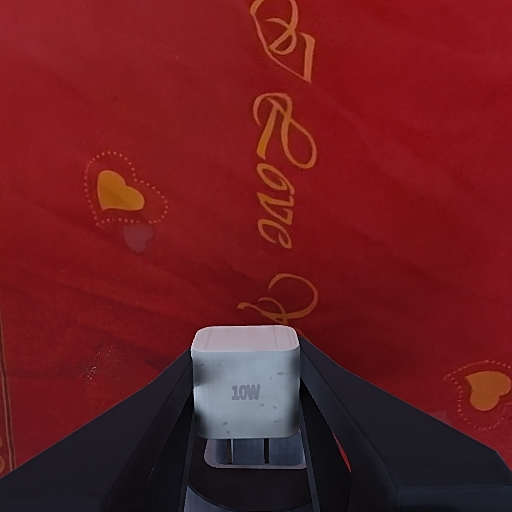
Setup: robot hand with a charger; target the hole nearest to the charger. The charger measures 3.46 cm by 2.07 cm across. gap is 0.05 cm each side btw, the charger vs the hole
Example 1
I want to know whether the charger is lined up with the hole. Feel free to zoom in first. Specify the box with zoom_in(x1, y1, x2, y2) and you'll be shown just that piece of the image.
zoom_in(70, 212, 370, 512)
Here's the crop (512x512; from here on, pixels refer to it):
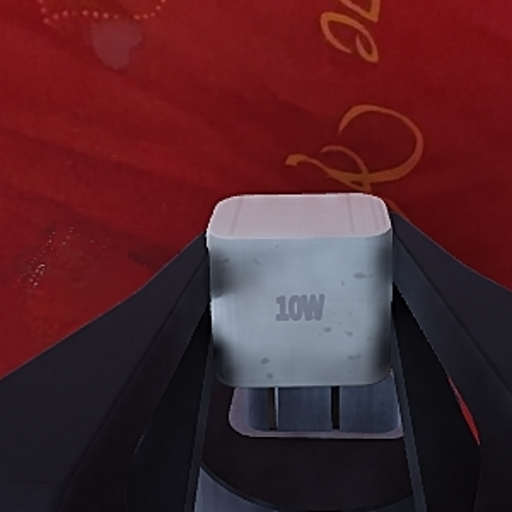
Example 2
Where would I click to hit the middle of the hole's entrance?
(322, 398)
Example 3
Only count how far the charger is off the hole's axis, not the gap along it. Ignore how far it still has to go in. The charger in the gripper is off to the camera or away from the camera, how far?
To the camera, 12.0 mm.
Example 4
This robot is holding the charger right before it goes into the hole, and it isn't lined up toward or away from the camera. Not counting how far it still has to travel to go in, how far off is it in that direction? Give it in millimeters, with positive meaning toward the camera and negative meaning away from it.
+12.0 mm
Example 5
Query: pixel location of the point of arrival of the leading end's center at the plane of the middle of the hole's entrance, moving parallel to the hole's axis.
(304, 436)
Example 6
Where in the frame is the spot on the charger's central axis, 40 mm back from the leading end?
(300, 242)
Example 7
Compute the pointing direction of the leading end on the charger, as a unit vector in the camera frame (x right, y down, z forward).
[0.02, 0.98, 0.19]
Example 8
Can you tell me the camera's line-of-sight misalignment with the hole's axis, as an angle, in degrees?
54 degrees
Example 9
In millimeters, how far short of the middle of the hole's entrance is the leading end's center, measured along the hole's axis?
3.3 mm
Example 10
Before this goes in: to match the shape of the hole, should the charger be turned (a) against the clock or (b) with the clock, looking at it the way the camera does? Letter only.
b
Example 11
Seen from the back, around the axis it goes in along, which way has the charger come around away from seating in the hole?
Counterclockwise
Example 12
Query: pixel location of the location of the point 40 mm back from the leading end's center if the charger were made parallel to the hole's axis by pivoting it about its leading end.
(304, 237)
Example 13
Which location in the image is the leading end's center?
(304, 421)
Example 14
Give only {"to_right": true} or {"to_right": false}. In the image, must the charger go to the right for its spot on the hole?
{"to_right": true}
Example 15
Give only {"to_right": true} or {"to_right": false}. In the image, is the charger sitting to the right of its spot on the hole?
{"to_right": false}
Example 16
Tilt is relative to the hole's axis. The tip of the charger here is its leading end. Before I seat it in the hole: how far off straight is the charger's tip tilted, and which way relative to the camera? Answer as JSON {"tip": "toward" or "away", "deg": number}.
{"tip": "away", "deg": 3}
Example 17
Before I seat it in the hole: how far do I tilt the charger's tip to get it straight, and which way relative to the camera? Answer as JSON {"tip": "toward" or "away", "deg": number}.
{"tip": "toward", "deg": 3}
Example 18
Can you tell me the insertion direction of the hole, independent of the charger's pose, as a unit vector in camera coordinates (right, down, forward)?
[0.00, 0.99, 0.14]
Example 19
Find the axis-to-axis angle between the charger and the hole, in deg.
3 degrees
